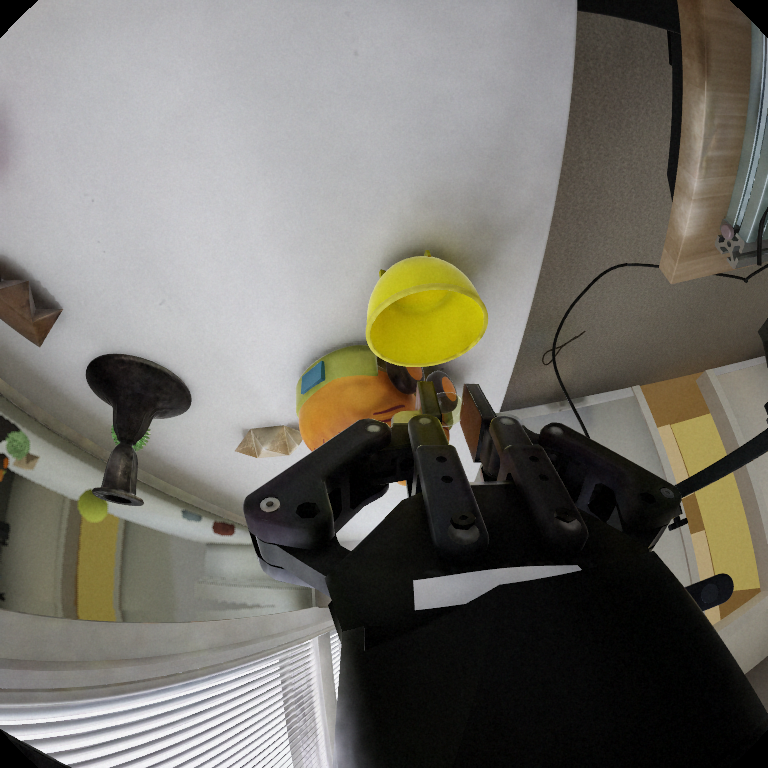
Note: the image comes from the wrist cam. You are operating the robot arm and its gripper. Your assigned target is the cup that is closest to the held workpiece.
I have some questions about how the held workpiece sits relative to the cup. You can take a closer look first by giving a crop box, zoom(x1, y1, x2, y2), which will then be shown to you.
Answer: zoom(320, 240, 550, 470)
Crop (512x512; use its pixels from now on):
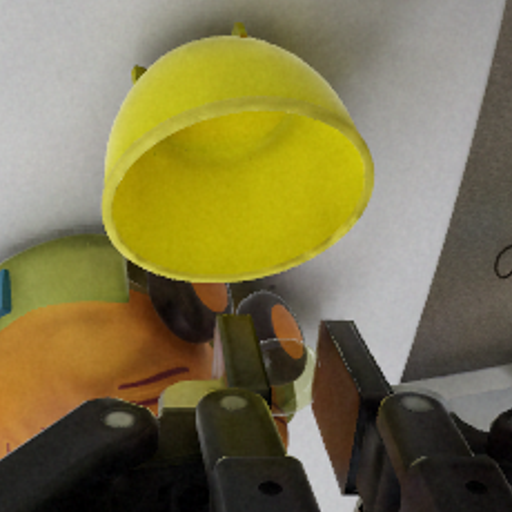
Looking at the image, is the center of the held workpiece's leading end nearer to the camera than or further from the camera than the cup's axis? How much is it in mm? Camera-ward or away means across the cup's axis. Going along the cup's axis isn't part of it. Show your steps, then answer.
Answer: Leading end at x=277, y=371, cup at x=241, y=205
Gap along the axis ≈ 26.8 mm
Pushed straight in, it lands at x=257, y=272
Its miss has a component of 68.3 px further from the camera
Scale that way ≈ 2.63 px/mm
Offset = 68.3 / 2.63 = 26.0 mm
So: further, 26.0 mm
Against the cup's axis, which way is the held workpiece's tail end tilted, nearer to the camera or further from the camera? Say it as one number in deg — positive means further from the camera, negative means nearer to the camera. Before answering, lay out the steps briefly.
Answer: If it were straight, the held workpiece would be seen about 64° from end-on
It's seen about 36° from end-on
Its tail end leans 64 - 36 = 28° nearer to the camera, so its leading end points further from the camera
So: -28
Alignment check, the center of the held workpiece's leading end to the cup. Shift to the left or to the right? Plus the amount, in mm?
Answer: left, 0.3 mm
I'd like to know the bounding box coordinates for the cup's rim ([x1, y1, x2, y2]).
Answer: [112, 112, 366, 279]
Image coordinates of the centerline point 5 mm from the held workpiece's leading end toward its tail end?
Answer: x=280, y=384
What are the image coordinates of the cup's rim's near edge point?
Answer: x=220, y=115
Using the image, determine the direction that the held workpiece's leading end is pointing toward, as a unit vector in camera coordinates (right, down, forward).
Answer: [0.01, -0.53, 0.85]
